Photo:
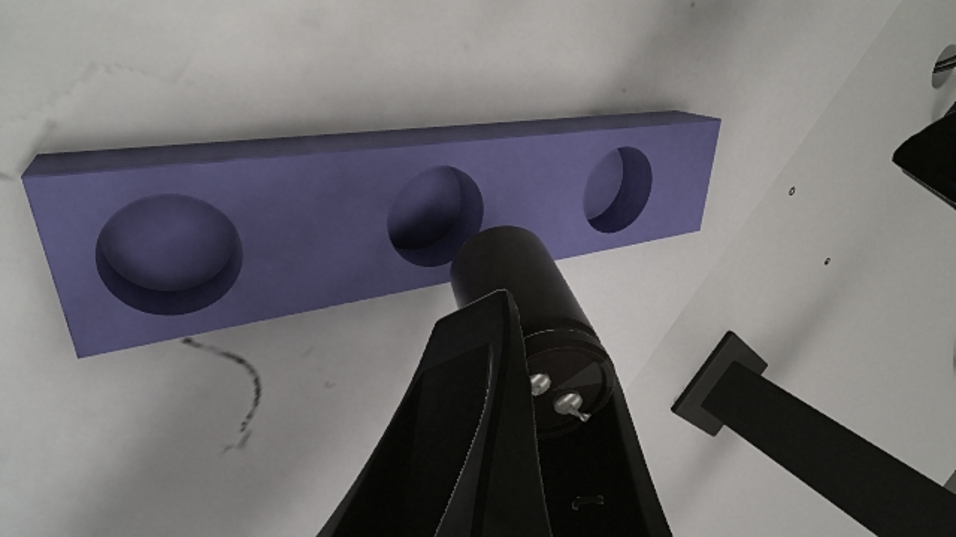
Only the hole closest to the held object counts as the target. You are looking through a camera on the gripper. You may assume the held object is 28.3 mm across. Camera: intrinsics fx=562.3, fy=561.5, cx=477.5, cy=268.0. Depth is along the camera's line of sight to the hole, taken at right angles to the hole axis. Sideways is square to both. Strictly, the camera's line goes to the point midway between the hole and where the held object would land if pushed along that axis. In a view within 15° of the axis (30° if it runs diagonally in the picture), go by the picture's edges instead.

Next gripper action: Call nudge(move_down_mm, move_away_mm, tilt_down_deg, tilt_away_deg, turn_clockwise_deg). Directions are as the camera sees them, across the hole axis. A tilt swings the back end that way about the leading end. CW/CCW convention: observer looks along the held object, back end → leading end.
nudge(-1.5, -9.7, -18, 7, 0)
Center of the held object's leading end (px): (499, 267)
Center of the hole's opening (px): (437, 218)
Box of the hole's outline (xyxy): [387, 165, 483, 266]
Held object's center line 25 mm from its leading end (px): (522, 323)
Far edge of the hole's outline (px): (472, 243)
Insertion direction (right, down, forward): [-0.48, -0.37, 0.80]
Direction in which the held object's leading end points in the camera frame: [-0.20, -0.54, 0.82]
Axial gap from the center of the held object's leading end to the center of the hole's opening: 26.7 mm
